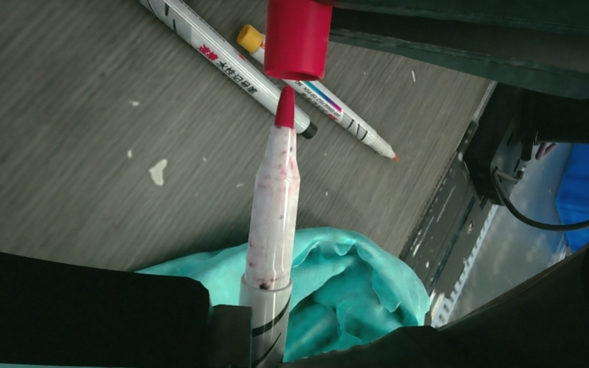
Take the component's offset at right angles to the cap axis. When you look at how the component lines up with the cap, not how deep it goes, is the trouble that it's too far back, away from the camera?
No
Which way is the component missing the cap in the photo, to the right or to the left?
It's missing it to the left.
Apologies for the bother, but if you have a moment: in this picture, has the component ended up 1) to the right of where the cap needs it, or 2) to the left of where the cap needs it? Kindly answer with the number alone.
2
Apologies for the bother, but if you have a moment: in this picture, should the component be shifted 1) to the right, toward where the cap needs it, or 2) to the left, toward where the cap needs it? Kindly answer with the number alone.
1
